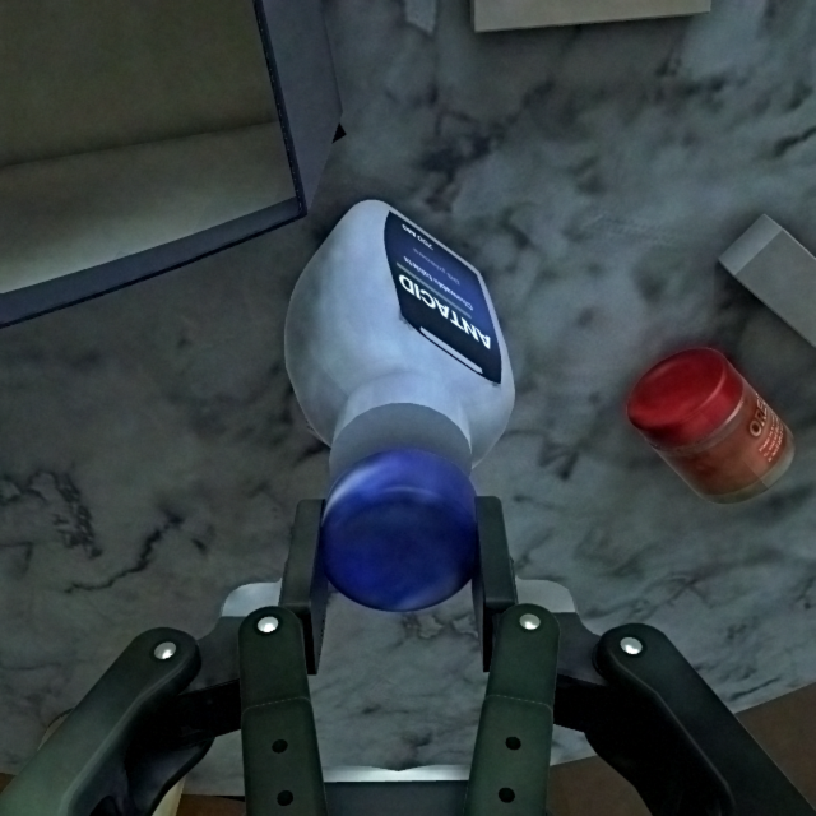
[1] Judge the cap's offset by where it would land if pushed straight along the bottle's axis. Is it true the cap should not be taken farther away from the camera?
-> Yes
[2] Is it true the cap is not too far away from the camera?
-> No
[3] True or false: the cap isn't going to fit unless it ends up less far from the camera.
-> True
